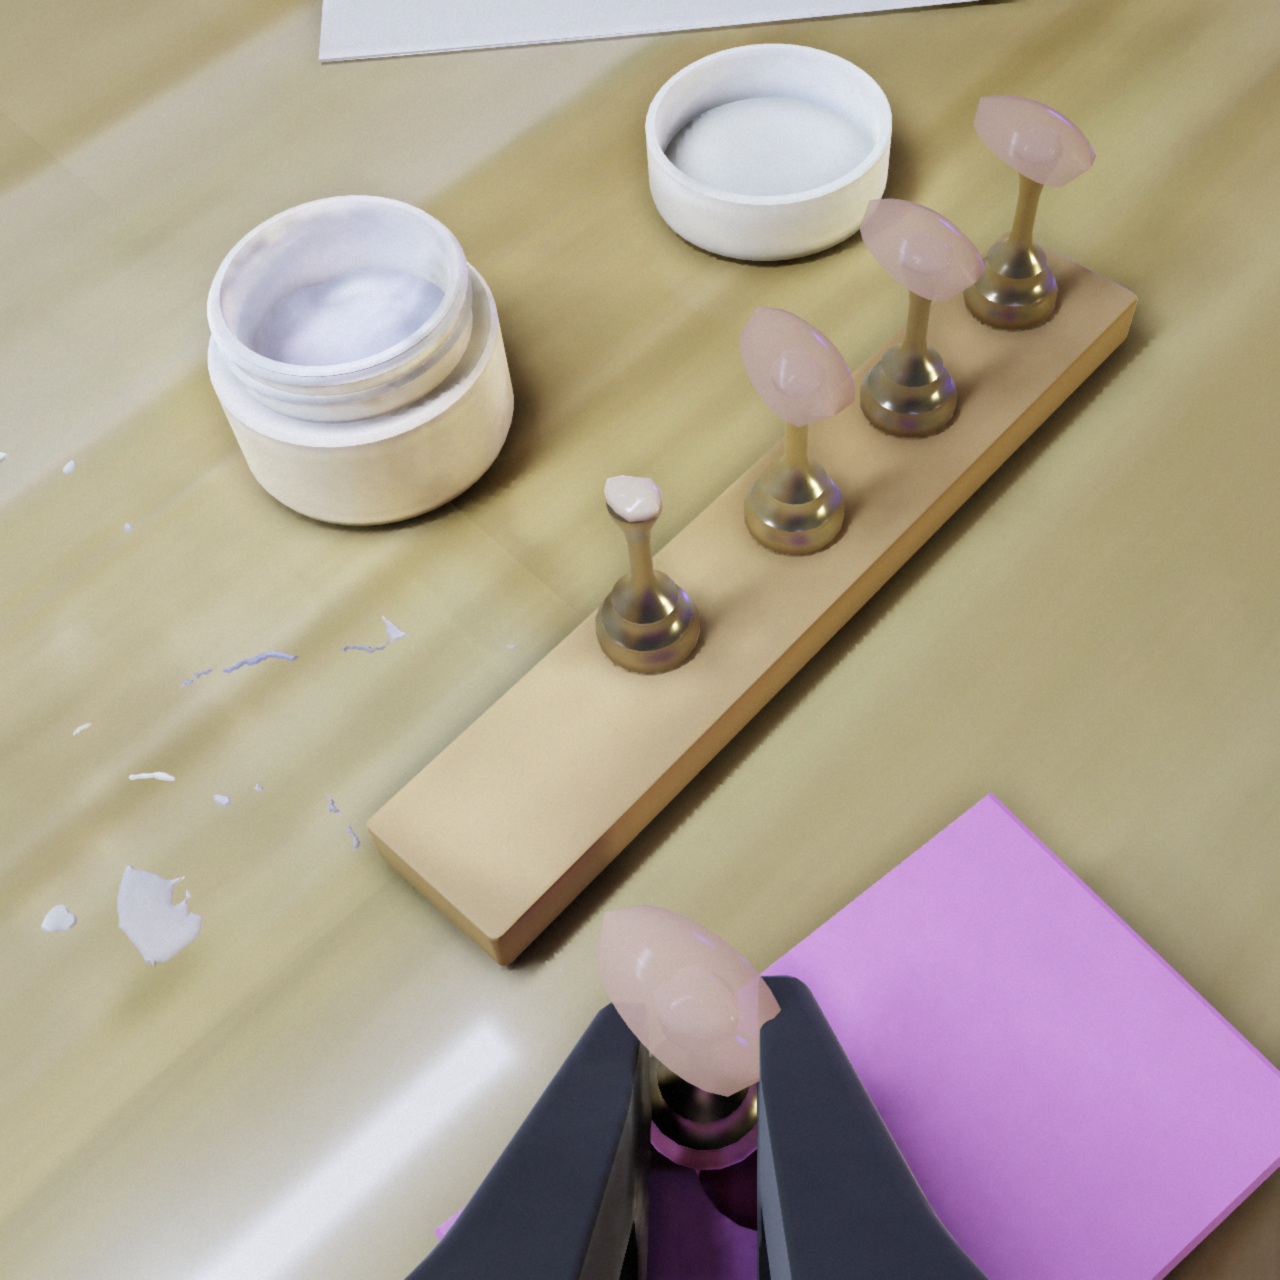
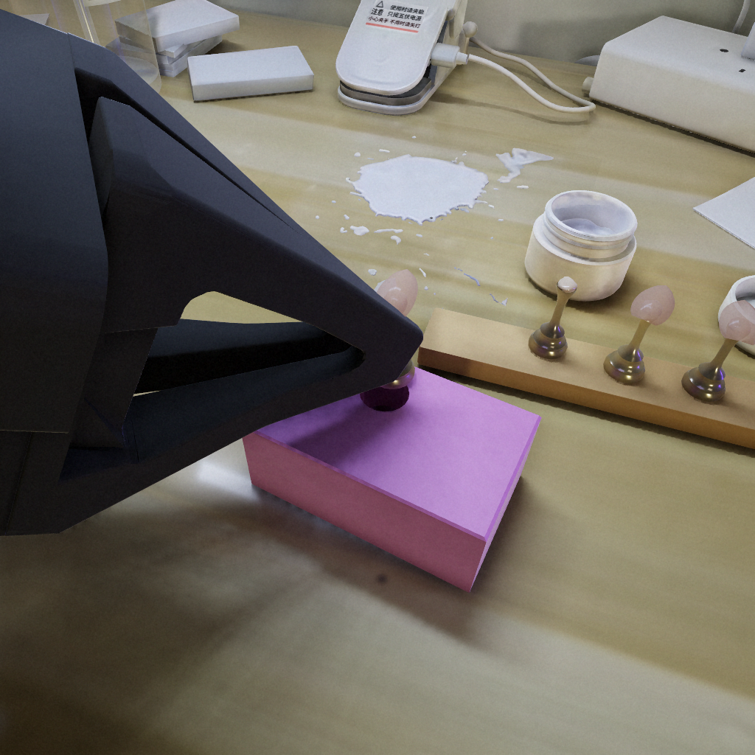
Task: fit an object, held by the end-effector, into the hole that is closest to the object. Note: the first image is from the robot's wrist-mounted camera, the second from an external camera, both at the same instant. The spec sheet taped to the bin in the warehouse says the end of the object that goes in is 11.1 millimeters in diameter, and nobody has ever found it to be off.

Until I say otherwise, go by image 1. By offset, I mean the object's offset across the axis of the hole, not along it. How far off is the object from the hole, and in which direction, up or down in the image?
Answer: 4 mm up
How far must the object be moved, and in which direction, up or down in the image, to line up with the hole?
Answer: 4 mm down
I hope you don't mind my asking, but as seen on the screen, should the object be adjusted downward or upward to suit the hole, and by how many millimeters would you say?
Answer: Downward, 4 mm
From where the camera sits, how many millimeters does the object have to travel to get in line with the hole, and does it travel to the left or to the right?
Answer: 5 mm, to the right
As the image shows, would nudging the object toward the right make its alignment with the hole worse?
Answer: No
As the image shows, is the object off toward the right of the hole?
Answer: No
